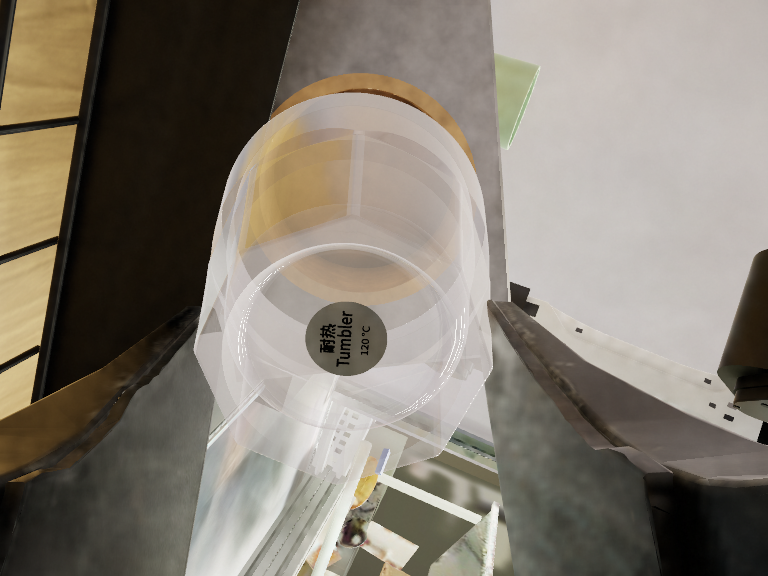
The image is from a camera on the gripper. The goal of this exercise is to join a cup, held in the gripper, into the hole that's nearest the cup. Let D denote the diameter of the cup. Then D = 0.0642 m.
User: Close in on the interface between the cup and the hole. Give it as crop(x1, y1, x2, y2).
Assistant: crop(110, 0, 560, 450)
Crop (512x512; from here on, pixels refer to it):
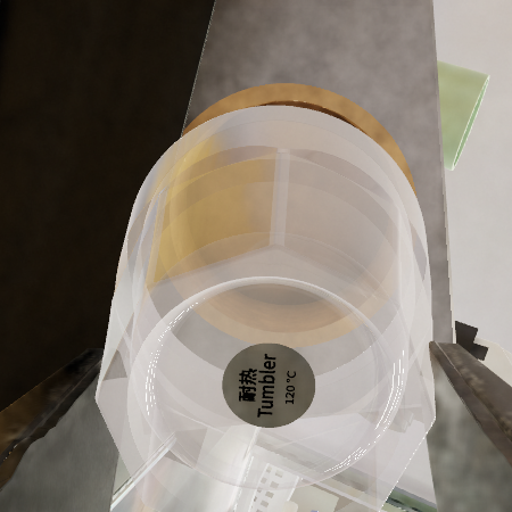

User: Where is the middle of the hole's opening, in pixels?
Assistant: [286, 220]

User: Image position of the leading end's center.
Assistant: [277, 257]

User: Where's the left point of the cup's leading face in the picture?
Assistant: [127, 258]

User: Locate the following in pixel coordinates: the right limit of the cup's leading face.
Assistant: [426, 257]

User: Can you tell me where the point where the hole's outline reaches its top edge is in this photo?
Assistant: [285, 100]

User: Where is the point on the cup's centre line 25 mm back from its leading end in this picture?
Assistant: [274, 296]

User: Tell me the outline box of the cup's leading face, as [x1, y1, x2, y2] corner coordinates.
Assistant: [127, 106, 425, 392]

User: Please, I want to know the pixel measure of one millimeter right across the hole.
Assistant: 3.6

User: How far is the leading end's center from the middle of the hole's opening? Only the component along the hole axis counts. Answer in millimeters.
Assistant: Unclear from nearly end-on: roughly 53 to 79 mm. A side view would help.

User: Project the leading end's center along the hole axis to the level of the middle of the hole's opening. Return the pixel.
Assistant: [283, 222]

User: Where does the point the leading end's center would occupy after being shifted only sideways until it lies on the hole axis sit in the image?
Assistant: [280, 255]

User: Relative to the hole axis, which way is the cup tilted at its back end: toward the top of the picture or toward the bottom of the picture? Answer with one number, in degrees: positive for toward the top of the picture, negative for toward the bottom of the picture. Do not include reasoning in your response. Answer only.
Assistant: -7

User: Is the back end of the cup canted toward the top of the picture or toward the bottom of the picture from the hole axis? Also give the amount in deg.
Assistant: 7 degrees down

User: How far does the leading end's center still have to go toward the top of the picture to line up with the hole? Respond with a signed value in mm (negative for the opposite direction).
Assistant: 0.5
